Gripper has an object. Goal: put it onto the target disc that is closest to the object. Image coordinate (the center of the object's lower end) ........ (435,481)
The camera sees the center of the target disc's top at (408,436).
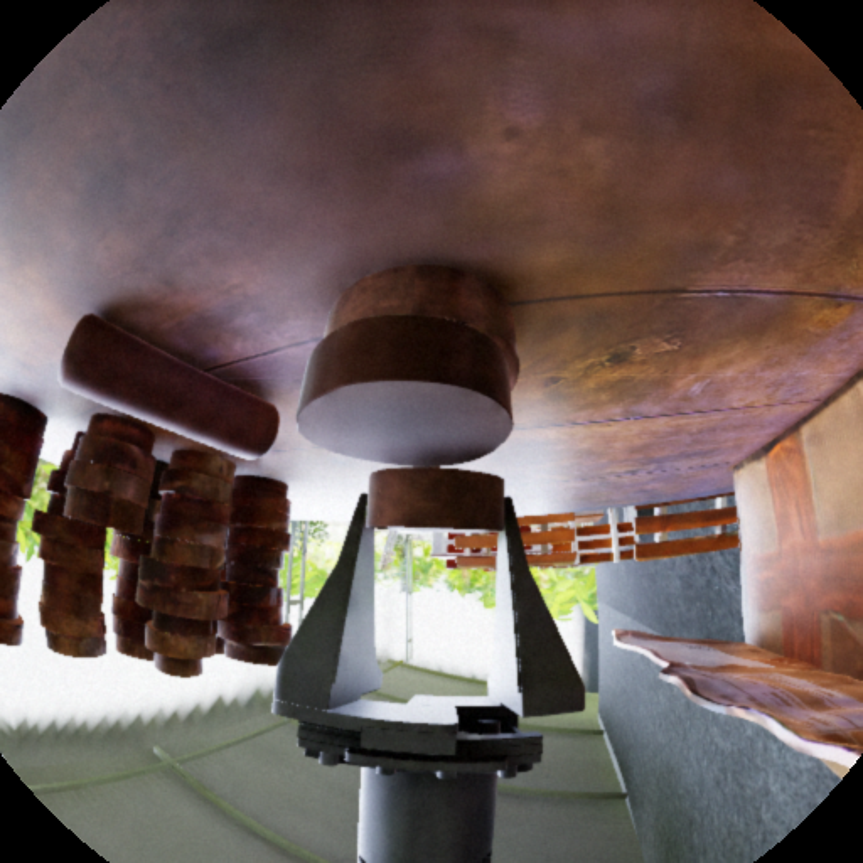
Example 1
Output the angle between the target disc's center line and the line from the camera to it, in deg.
69°
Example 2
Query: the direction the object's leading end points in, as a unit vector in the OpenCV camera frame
[0.03, -0.96, 0.29]
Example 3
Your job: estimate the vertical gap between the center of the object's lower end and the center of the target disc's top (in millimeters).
5.3 mm
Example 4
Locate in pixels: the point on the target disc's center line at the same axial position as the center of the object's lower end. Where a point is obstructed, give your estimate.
(407,453)
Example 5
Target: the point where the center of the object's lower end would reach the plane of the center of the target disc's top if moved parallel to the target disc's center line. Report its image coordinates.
(435,468)
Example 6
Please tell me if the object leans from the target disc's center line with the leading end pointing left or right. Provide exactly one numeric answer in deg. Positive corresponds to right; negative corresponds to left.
1
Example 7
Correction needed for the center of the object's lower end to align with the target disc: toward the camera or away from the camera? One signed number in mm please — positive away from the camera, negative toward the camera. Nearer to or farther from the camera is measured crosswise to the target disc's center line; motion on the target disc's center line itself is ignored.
-34.2
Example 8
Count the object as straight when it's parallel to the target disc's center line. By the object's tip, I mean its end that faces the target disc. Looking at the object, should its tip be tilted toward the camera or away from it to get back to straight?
away
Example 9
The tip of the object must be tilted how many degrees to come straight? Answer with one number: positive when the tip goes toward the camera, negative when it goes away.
-5°
